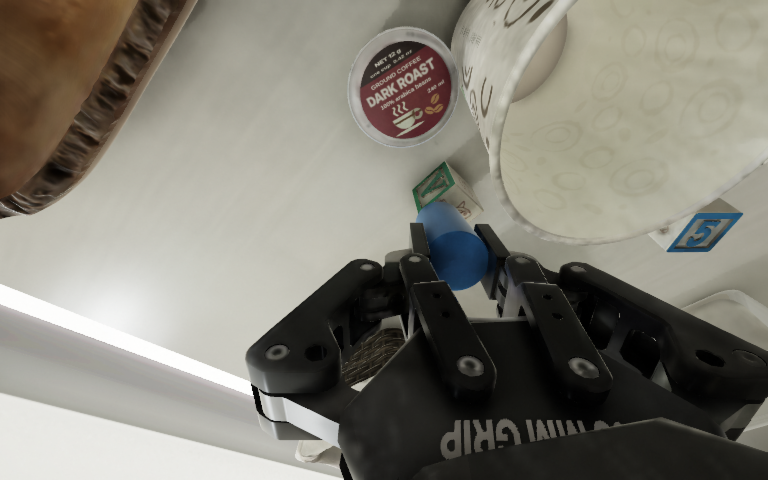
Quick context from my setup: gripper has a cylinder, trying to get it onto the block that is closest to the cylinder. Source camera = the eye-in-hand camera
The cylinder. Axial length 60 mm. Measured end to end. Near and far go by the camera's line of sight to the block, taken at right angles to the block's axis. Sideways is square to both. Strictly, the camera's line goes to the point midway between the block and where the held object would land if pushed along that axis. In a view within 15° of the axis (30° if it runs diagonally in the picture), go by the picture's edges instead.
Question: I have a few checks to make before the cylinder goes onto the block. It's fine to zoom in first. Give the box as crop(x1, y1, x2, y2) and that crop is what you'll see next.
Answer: crop(290, 120, 530, 360)
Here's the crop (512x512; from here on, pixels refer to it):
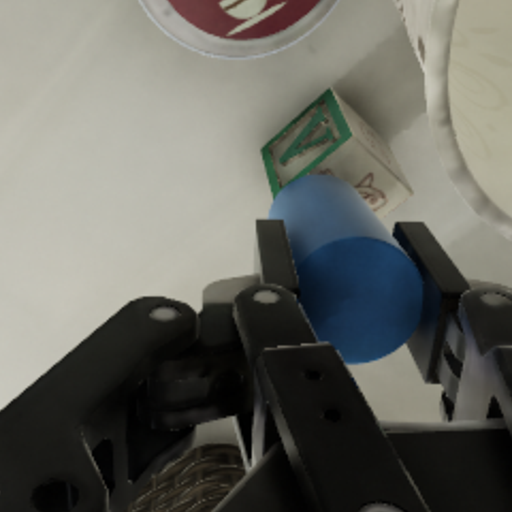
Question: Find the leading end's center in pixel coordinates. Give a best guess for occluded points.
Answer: (317, 222)
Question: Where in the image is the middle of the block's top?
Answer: (344, 197)
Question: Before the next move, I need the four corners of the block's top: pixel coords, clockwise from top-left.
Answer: (273, 201), (352, 134), (415, 193), (337, 252)
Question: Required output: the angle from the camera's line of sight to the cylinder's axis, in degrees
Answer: 18
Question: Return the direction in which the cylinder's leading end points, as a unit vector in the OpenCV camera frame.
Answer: [0.02, -0.32, 0.95]
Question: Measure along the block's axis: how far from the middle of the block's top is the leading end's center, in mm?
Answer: 7.3 mm
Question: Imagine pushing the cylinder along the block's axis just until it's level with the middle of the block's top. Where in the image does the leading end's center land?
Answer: (312, 207)
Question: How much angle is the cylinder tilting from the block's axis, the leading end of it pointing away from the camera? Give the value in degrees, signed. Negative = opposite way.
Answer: 21
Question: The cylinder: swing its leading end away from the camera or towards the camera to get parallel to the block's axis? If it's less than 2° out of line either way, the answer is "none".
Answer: towards
